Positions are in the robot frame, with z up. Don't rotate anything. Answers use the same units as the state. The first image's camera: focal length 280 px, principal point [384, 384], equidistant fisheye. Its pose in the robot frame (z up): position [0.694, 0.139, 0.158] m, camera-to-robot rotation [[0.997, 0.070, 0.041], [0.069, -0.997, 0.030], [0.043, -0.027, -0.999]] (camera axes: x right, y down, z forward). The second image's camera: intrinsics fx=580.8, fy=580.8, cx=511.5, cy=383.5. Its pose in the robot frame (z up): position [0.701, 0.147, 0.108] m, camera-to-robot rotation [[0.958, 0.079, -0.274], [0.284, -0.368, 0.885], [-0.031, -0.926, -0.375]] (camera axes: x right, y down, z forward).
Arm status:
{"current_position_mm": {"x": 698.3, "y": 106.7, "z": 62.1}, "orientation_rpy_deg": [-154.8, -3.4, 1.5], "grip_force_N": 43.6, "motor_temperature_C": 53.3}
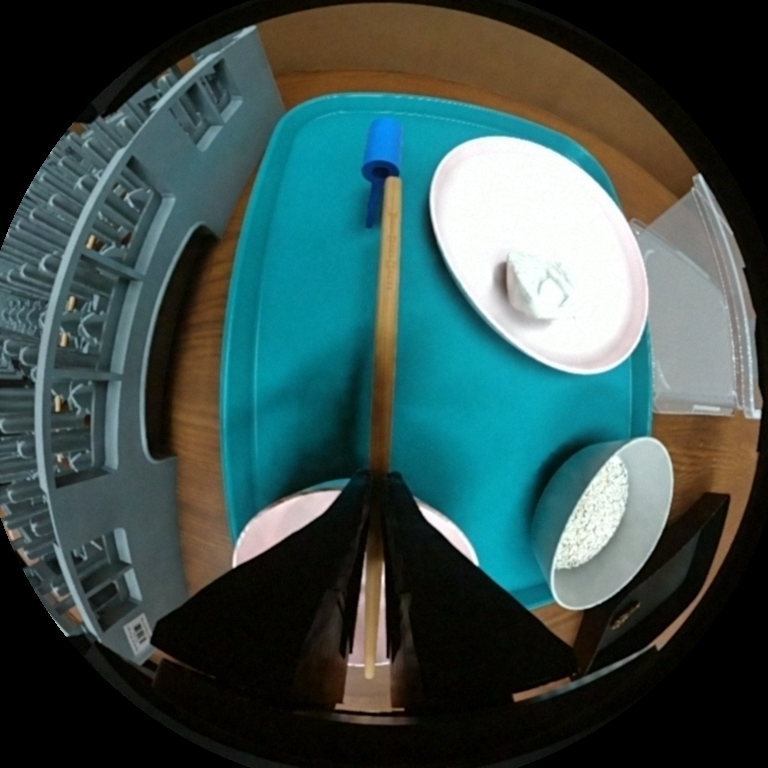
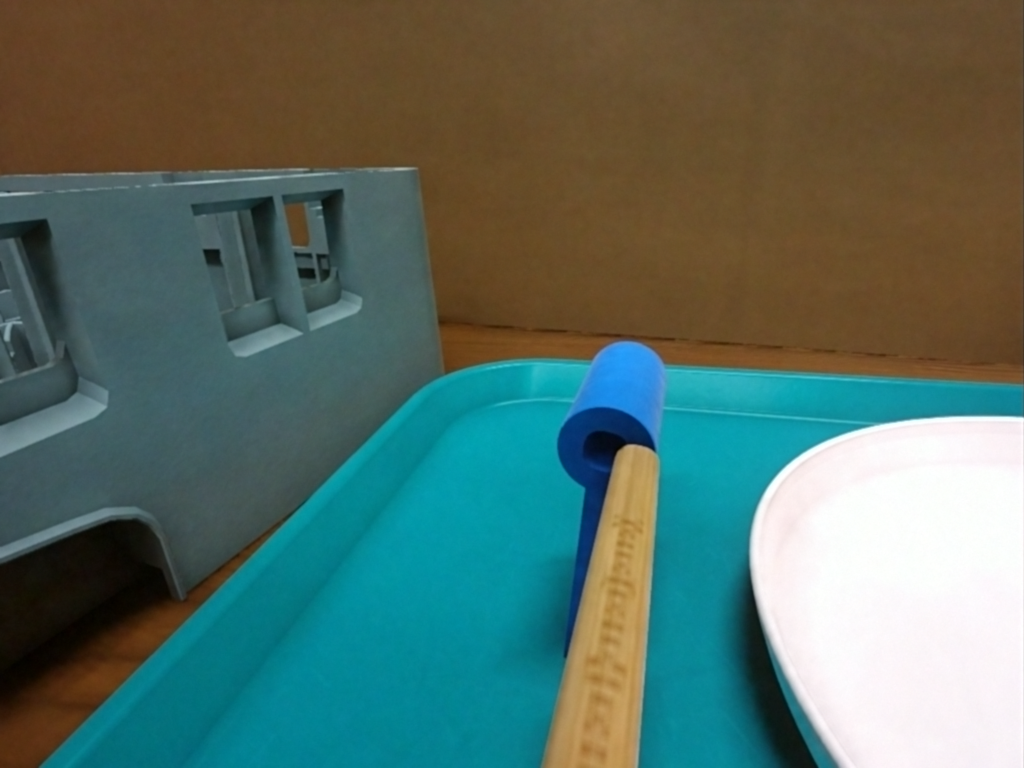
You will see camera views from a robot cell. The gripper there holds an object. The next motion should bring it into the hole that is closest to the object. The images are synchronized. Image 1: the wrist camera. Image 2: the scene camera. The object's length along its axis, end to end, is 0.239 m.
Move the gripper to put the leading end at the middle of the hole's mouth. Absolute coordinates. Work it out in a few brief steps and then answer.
Now at {"x": 698.3, "y": 106.7, "z": 62.1}
Move by {"x": -6.2, "y": 8.0, "z": -3.1}
x: 698.3 - 6.2 = 692.1
y: 106.7 + 8.0 = 114.7
z: 62.1 - 3.1 = 59.0
Final answer: {"x": 692.1, "y": 114.7, "z": 59.0}
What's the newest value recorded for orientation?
[-154.8, -3.4, 1.5]
